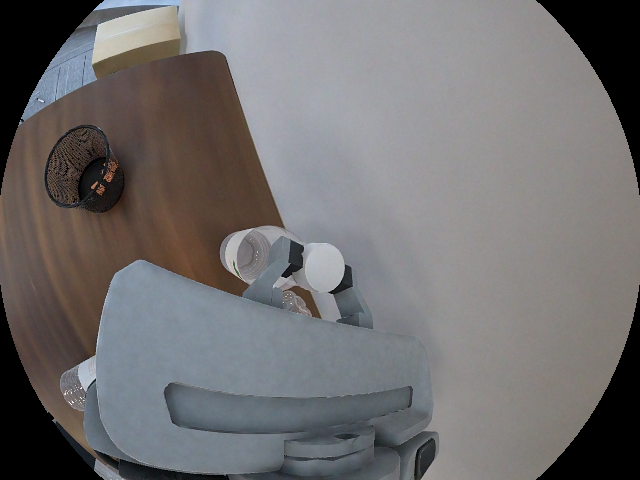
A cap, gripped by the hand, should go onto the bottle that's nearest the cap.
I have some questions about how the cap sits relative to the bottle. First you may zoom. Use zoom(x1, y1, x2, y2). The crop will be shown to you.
zoom(240, 220, 340, 320)
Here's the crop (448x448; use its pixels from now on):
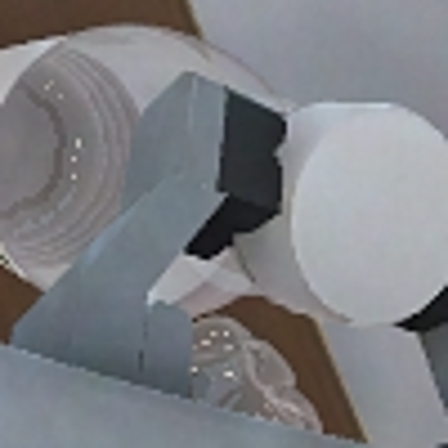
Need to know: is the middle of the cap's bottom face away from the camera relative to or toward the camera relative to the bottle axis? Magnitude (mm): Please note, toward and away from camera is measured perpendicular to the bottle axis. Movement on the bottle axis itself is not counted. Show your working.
Leading end at (316, 208), bottle at (260, 195)
Gap along the axis ≈ 16.5 mm
Pushed straight on, it lands at (263, 198)
Its miss has a component of 3.8 px away from the camera
Scale that way ≈ 5.41 px/mm
Offset = 3.8 / 5.41 = 0.7 mm
Final answer: 0.7 mm away
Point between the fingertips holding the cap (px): (338, 159)
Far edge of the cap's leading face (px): (400, 221)
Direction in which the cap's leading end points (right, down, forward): [-0.55, 0.03, 0.84]
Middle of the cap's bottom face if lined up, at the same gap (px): (312, 204)
